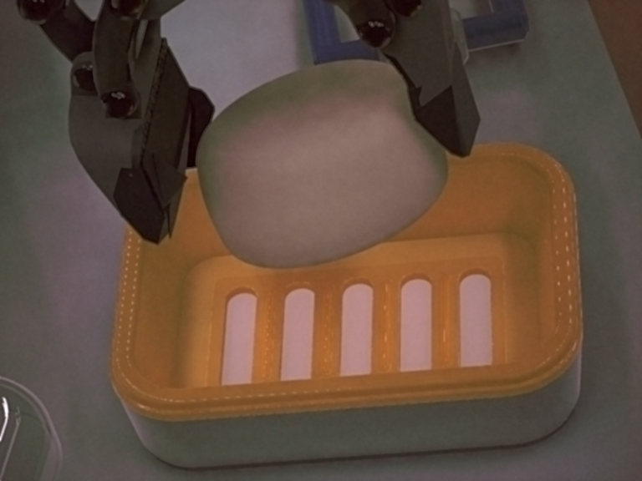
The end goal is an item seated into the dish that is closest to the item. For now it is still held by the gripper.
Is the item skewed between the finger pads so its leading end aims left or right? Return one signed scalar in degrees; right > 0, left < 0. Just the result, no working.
0
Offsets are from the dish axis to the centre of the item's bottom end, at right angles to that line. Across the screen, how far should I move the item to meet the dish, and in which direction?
1.9 mm to the left
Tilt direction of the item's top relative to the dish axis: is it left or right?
left
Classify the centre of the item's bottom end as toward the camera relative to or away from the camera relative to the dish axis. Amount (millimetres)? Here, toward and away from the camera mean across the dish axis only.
away, 4.2 mm
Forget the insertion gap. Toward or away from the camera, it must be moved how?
Toward the camera
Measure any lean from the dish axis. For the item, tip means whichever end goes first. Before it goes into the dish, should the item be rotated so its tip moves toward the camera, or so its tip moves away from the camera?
It should be rotated so its tip moves away from the camera.
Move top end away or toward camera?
toward
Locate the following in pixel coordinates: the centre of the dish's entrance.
[343, 266]
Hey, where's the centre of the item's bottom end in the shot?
[338, 210]
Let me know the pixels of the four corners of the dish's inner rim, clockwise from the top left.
[147, 183], [549, 147], [560, 358], [123, 392]
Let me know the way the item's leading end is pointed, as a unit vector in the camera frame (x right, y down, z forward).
[0.31, 0.85, 0.43]
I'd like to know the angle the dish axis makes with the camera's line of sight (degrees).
44 deg
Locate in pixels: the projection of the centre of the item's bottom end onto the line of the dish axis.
[333, 222]
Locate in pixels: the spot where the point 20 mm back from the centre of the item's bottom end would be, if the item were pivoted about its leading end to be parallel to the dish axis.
[327, 159]
